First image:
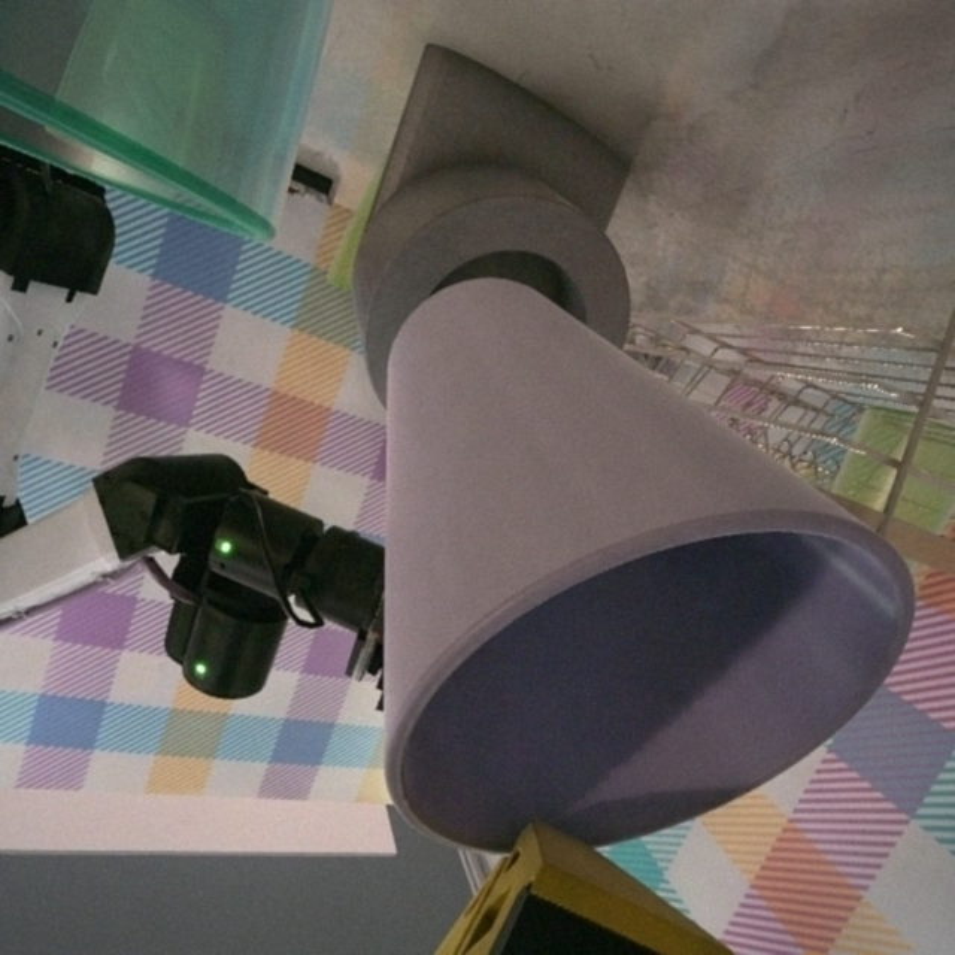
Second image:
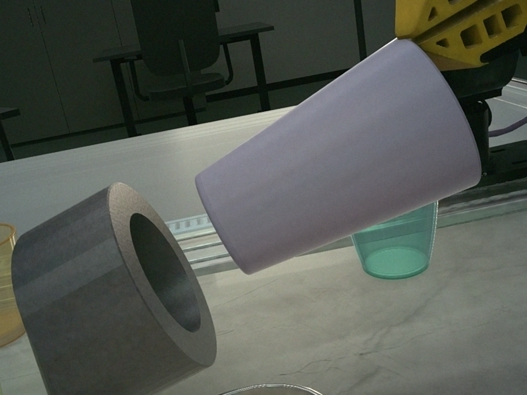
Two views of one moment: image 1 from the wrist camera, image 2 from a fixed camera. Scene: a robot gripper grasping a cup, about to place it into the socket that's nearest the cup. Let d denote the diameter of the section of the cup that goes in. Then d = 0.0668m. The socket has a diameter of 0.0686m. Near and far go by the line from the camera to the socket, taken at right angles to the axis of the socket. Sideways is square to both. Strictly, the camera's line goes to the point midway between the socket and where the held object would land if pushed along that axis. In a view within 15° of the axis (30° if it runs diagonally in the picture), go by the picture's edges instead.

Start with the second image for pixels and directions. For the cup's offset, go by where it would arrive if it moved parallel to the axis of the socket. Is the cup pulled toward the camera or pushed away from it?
pushed

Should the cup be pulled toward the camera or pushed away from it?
pulled

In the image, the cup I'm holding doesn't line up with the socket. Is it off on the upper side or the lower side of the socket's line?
upper

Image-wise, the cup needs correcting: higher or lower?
Lower

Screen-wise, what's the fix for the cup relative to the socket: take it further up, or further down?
Take it further down on the screen.

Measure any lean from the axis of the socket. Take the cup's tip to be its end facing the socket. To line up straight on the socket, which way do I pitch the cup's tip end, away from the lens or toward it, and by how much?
Away from the lens, 2°

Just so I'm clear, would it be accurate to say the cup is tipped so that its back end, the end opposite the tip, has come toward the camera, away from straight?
No
